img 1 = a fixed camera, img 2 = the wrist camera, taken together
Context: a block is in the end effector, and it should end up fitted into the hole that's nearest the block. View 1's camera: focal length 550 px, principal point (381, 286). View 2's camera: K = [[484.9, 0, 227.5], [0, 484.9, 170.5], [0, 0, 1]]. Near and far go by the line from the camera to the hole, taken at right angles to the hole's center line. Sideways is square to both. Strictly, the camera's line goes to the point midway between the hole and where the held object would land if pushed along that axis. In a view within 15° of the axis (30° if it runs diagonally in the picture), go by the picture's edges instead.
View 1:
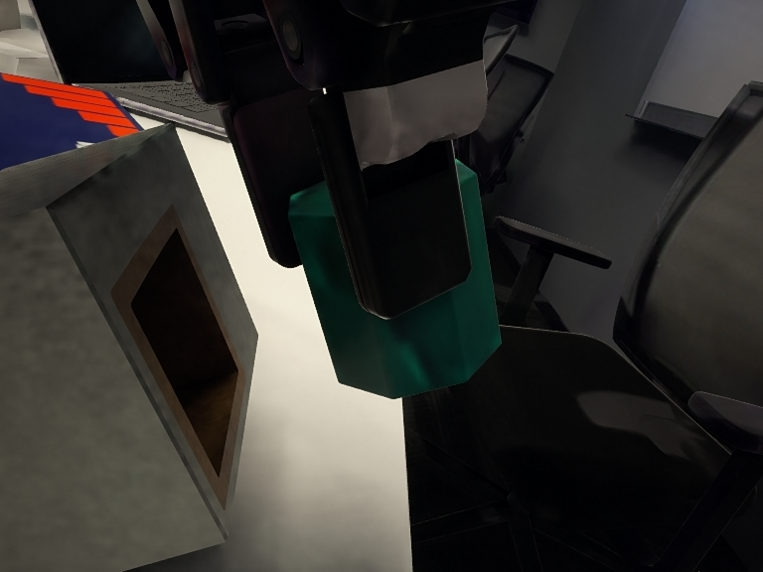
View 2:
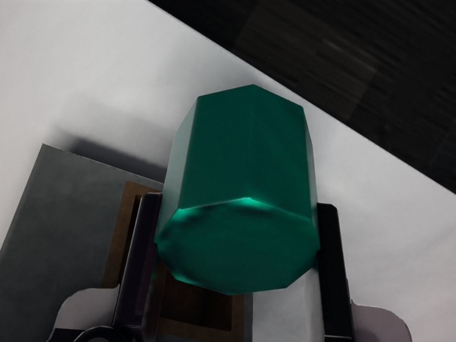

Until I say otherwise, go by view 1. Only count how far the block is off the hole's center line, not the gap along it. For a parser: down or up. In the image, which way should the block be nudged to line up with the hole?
down
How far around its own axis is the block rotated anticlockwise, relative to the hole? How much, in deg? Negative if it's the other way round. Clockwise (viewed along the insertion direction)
-3
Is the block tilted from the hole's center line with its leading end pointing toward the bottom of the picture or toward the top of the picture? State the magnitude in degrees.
up, 1 degree
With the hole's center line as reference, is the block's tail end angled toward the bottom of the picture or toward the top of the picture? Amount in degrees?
down, 1 degree
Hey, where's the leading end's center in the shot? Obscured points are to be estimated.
(314, 290)
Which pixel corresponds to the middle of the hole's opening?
(196, 343)
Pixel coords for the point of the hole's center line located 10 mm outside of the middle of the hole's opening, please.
(240, 331)
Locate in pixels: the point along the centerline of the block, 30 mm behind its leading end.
(445, 256)
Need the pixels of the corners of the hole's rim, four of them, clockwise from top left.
(176, 227), (239, 371), (218, 479), (127, 301)
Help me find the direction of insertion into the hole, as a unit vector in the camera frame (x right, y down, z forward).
[-0.96, 0.27, -0.01]
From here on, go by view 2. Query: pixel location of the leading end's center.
(209, 226)
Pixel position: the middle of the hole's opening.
(180, 260)
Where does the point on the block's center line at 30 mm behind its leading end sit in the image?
(261, 165)
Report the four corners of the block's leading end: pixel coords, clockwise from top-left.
(188, 165), (240, 186), (233, 298), (169, 278)
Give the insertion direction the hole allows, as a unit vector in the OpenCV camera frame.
[-0.46, 0.57, 0.69]
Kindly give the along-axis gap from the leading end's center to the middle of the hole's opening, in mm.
27.9 mm
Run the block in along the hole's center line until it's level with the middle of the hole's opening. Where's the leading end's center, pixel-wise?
(172, 268)
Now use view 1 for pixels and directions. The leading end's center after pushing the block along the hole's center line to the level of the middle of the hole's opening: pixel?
(191, 324)
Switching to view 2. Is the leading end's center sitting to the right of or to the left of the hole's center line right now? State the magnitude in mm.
left, 0.3 mm
